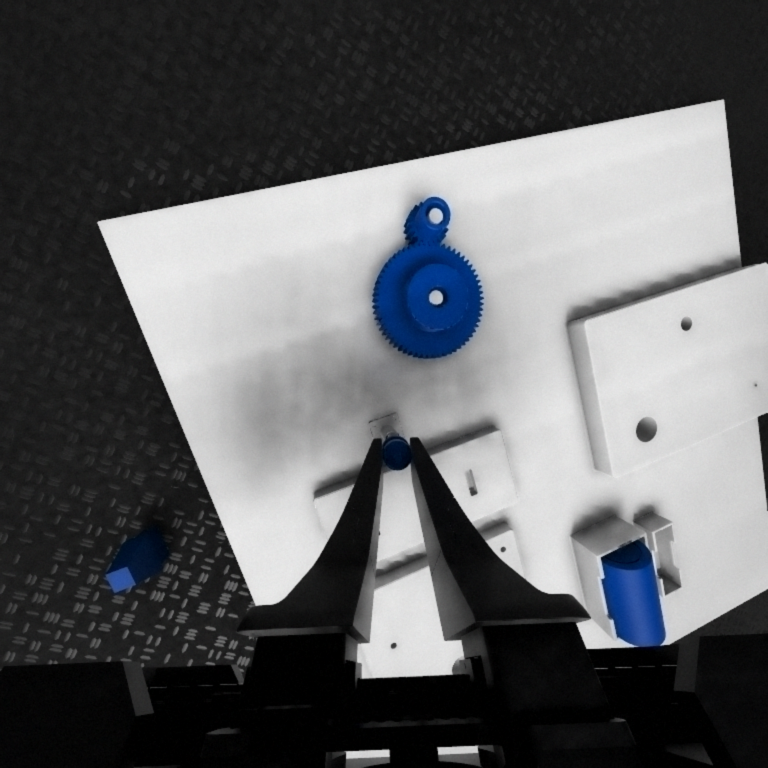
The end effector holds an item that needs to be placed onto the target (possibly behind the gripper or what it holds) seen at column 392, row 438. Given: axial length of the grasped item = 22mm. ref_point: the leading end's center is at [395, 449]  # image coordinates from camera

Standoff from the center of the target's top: 0.0041 m
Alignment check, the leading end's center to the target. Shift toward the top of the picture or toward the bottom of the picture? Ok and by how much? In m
0.0045 m up
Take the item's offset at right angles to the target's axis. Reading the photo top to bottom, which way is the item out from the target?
Toward the bottom
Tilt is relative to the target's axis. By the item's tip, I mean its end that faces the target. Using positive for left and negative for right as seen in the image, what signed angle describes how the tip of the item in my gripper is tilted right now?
-9°
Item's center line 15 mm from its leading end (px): [397, 455]
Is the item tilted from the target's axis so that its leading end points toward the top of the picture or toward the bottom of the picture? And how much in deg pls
8° down
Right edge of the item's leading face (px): [409, 449]
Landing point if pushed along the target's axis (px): [393, 447]
